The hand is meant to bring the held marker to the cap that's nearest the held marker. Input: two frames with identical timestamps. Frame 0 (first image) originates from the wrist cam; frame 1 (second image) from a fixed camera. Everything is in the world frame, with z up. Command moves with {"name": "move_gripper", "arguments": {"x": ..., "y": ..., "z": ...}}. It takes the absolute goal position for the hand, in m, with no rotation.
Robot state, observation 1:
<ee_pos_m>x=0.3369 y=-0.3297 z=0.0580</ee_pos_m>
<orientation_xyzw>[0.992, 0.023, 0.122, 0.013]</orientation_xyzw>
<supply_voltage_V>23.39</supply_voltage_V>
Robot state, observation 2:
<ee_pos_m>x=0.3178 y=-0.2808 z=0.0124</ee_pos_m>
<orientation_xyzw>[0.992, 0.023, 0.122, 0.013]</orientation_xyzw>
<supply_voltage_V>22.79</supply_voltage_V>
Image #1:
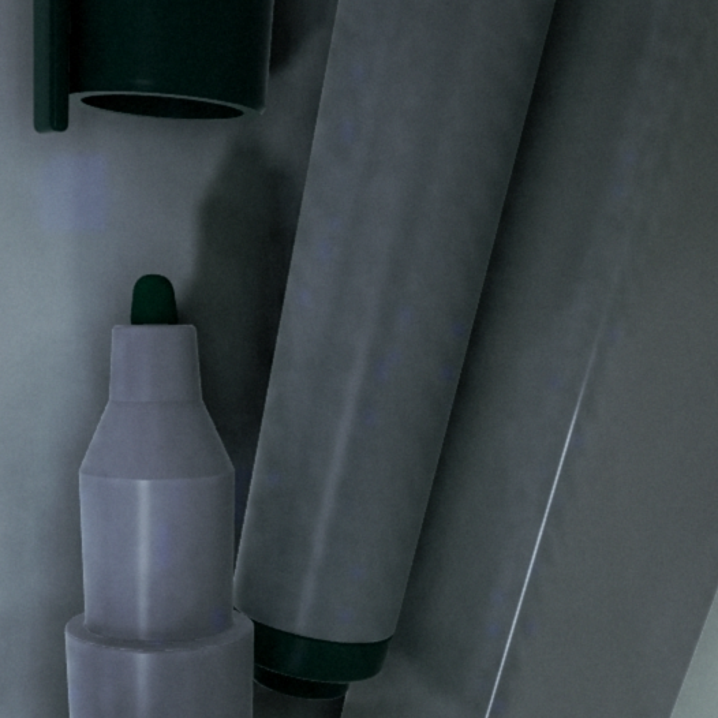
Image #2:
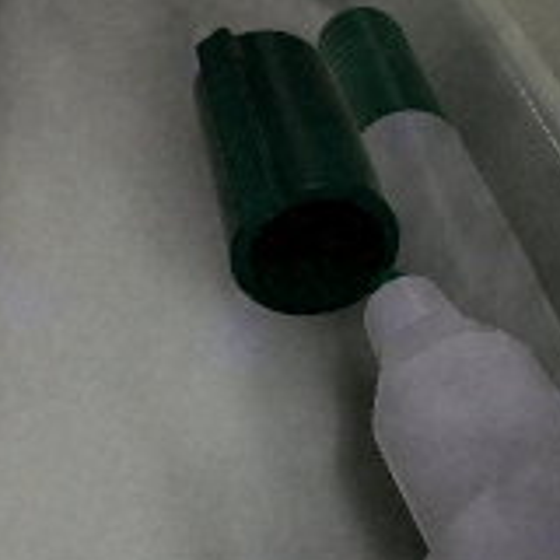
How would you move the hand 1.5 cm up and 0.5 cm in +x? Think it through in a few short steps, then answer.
Now at x=0.3178 y=-0.2808 z=0.0124
Move by x=0.0050 y=0.0000 z=0.0150
x: 0.3178 + 0.0050 = 0.3228
y: -0.2808 + 0.0000 = -0.2808
z: 0.0124 + 0.0150 = 0.0274
Answer: {"name": "move_gripper", "arguments": {"x": 0.3228, "y": -0.2808, "z": 0.0274}}
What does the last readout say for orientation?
[0.992, 0.023, 0.122, 0.013]
